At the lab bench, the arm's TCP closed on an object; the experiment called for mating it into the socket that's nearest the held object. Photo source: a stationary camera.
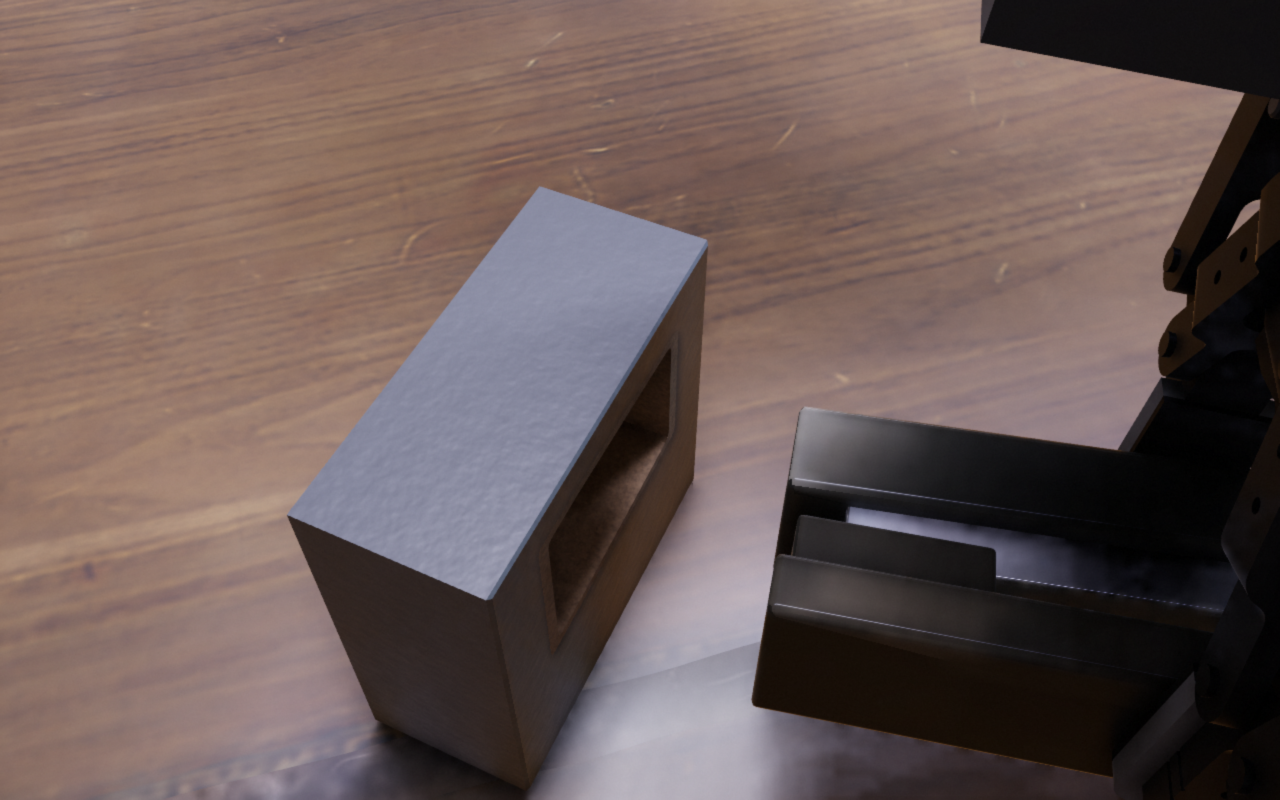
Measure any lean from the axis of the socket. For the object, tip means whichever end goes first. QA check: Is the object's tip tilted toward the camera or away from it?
The tip is tilted 6.8° toward the camera.
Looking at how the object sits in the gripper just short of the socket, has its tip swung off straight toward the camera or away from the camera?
Its tip has swung 6.8° toward the camera.
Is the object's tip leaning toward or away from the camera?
It's leaning toward the camera.
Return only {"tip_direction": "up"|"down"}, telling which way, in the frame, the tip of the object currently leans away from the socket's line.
{"tip_direction": "down"}
